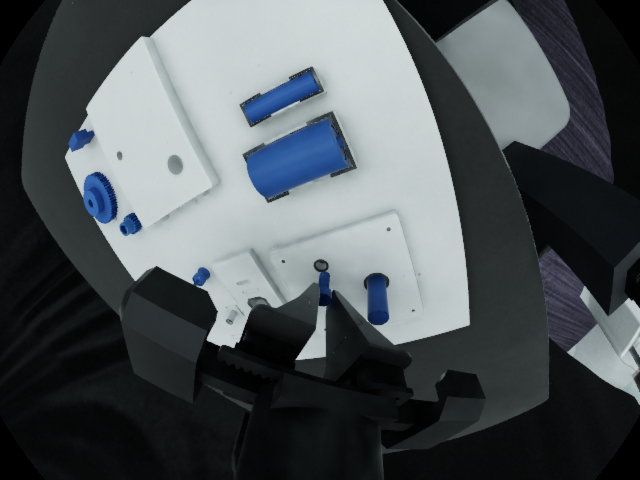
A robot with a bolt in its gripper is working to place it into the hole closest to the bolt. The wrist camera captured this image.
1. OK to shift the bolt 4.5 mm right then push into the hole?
No. That move goes the wrong way. Tilt the bolt's rear end 4° left, pivoting on its leading end. Move the bolt 4.5 mm left. Then push it straight in.
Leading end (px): (324, 275)
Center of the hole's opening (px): (321, 265)
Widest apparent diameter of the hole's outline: 11 px
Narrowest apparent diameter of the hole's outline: 8 px
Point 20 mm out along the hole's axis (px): (317, 281)
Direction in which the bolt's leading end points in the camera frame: [0.08, -0.49, 0.87]
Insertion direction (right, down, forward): [0.14, -0.50, 0.85]
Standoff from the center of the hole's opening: 11.0 mm
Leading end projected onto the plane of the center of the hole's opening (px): (326, 267)
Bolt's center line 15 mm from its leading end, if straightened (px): (322, 287)
